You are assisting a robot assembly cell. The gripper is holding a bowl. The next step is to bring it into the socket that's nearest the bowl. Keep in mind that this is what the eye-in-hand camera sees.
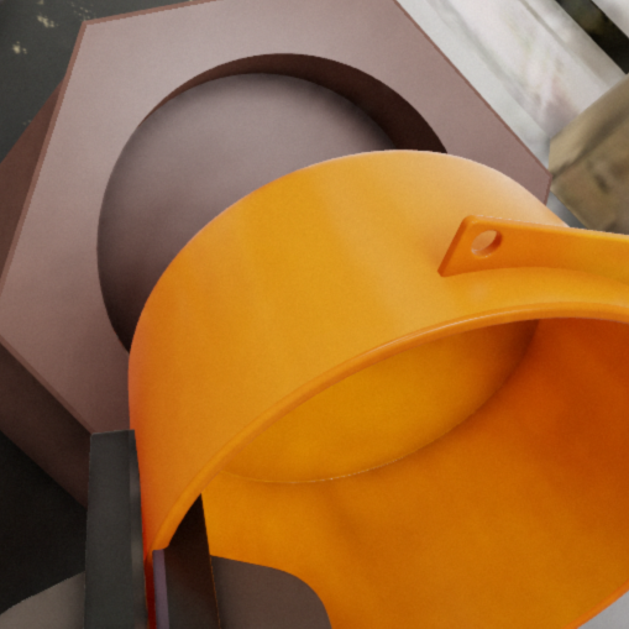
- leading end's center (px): (348, 331)
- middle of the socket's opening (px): (293, 245)
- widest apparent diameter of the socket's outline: 391 px
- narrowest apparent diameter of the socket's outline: 373 px
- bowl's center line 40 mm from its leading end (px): (442, 528)
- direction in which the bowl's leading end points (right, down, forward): [-0.23, -0.51, 0.83]
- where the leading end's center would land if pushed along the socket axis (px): (294, 310)
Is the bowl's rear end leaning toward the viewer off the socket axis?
no
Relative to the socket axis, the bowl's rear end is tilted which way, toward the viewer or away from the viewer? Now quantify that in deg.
away, 13°
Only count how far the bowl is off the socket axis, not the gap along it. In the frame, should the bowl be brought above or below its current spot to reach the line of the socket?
Above
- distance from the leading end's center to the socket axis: 14.4 mm
